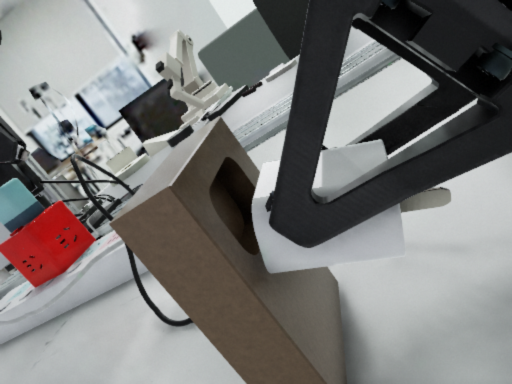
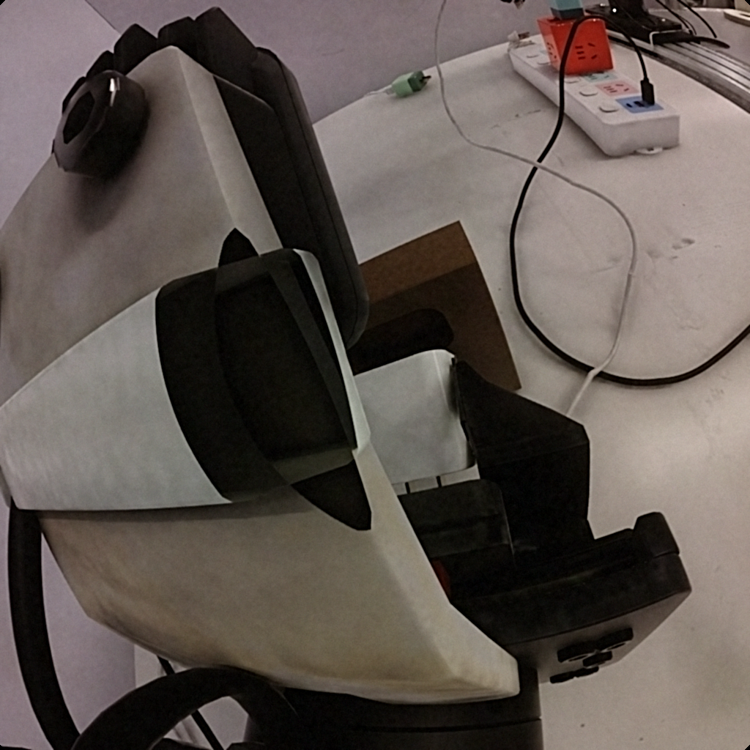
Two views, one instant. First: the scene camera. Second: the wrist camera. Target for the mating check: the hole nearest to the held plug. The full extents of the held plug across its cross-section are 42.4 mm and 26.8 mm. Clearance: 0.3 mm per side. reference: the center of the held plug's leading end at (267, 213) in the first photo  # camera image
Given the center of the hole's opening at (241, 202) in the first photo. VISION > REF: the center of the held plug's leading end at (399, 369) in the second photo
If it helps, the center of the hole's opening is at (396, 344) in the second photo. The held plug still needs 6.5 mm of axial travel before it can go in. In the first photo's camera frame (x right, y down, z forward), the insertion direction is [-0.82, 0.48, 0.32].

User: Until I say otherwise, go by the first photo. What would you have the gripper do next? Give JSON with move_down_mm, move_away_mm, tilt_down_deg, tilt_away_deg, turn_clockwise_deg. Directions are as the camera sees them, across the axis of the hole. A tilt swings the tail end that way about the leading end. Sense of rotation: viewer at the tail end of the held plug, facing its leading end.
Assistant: {"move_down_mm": -8.1, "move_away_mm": 0.4, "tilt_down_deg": -20, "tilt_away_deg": -5, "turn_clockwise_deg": 4}

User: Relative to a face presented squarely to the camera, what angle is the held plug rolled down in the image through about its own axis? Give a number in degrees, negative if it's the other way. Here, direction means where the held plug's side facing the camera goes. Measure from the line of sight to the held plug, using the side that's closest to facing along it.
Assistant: 29.7
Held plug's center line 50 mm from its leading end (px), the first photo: (419, 189)
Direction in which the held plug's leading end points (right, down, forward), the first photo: [-0.96, 0.16, 0.23]
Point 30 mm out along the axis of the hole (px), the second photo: (406, 414)
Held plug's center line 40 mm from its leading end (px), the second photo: (423, 471)
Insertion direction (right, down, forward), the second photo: [-0.09, -0.84, 0.54]
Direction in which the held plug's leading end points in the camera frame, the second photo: [-0.21, -0.95, 0.23]
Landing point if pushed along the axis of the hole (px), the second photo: (397, 356)
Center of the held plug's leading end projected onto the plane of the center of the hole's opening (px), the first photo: (252, 222)
